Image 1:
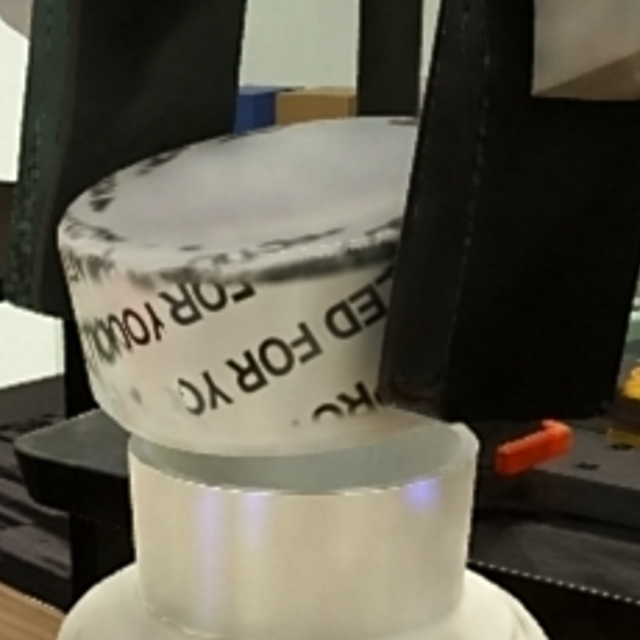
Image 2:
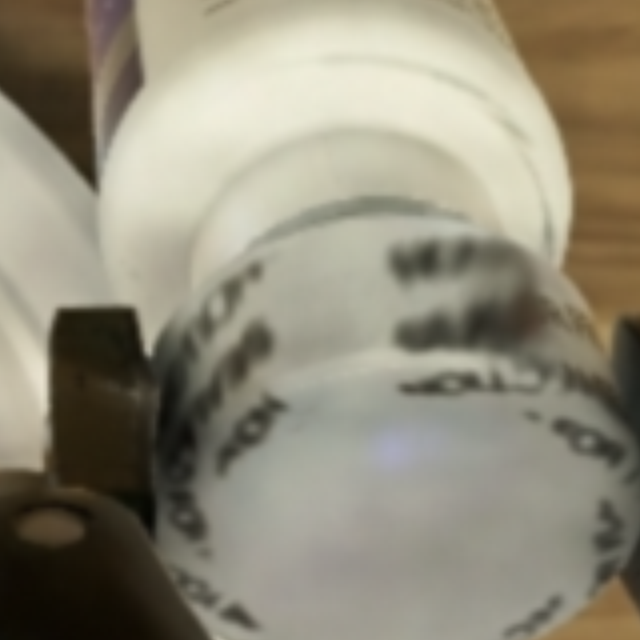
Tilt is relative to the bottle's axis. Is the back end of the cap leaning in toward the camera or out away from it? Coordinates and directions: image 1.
toward
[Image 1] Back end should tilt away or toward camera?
away
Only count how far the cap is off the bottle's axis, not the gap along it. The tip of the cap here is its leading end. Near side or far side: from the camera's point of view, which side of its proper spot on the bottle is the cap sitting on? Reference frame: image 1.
Far side
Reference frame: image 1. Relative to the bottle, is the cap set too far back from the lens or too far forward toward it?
Too far back from the lens, 2.2 mm.
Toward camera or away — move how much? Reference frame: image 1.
2.2 mm toward the camera.
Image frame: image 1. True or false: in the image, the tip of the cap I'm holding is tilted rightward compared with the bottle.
True
